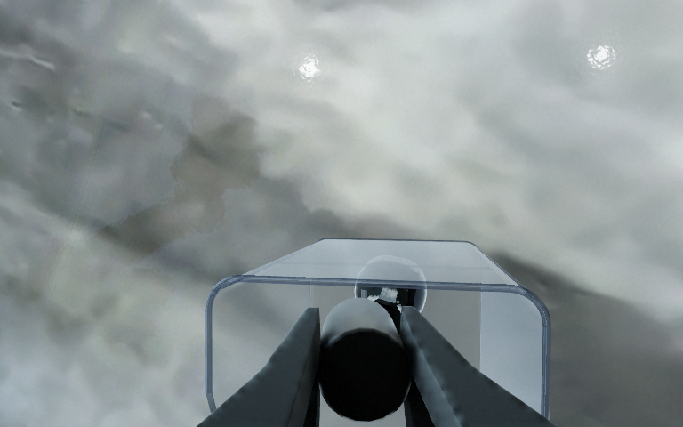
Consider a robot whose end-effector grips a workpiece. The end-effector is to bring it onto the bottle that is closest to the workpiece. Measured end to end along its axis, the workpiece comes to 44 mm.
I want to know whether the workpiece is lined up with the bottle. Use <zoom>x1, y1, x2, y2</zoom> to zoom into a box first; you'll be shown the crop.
<zoom>250, 237, 440, 427</zoom>
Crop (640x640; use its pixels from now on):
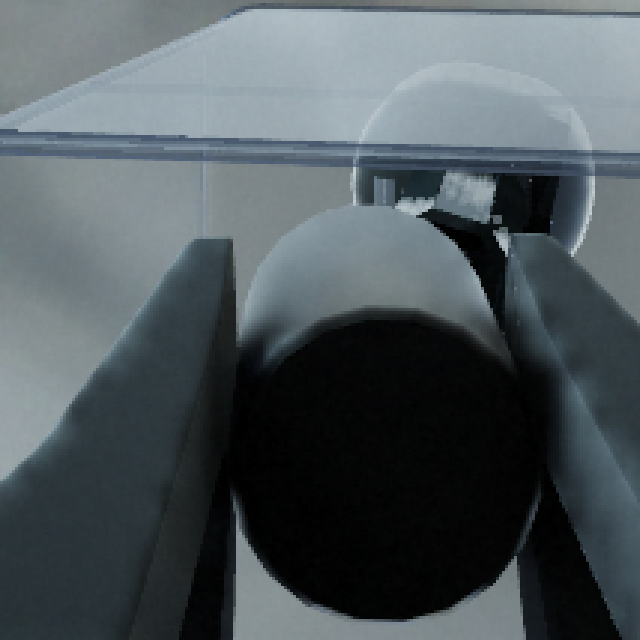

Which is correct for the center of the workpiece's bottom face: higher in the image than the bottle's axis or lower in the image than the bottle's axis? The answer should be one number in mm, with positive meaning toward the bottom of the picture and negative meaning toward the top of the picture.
-4.6

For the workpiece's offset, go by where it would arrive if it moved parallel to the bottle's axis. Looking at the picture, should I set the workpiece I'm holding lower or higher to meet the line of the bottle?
lower

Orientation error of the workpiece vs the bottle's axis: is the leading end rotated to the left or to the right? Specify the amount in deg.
left, 9°

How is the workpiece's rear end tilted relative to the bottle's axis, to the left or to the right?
right

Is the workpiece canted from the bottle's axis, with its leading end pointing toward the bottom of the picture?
yes

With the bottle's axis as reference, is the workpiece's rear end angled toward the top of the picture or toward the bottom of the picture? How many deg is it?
up, 5°

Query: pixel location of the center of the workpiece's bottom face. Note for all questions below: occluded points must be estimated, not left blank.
(365, 324)

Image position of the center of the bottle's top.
(441, 283)

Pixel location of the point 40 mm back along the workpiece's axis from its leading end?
(383, 450)

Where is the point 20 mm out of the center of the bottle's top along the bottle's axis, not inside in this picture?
(424, 339)

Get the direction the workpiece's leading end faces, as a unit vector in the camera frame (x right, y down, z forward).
[0.01, 0.06, 1.00]

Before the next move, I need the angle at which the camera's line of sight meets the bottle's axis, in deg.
15°

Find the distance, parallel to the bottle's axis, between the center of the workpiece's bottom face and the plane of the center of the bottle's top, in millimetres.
32.2 mm

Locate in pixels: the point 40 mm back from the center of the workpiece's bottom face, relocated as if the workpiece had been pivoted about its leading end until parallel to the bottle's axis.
(280, 510)

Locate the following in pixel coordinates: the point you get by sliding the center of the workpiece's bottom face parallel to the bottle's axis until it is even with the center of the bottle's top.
(404, 238)
